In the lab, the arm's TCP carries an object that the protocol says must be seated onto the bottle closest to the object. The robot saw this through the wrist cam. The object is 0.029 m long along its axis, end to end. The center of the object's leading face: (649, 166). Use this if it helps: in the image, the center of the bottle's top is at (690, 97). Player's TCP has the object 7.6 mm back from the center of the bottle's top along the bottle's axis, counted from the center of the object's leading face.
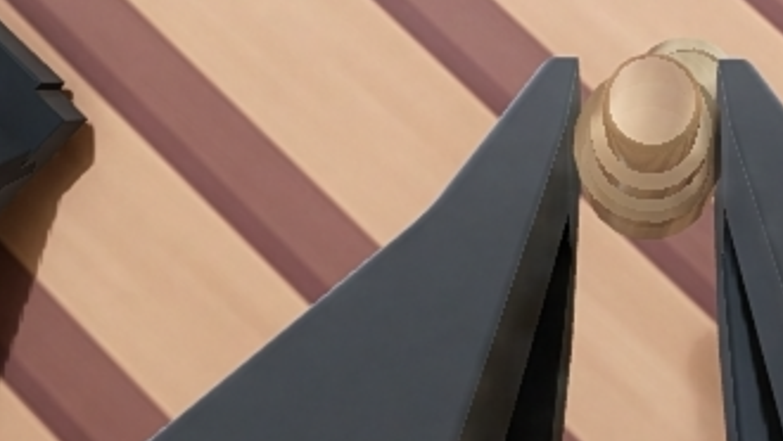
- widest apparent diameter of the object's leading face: 143 px
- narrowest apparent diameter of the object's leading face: 137 px
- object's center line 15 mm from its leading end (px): (650, 136)
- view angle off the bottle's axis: 3 deg
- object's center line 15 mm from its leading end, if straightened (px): (650, 177)
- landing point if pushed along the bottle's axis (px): (648, 162)
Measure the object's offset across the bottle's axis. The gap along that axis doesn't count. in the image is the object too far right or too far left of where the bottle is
too far left
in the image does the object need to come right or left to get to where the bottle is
right
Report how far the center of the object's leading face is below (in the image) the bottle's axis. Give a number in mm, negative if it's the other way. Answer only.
+6.7
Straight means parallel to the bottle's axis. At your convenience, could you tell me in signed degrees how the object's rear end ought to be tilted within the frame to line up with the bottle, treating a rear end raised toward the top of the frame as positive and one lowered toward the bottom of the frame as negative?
-13°
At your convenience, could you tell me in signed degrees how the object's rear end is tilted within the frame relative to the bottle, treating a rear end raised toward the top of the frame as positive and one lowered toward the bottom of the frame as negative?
+13°
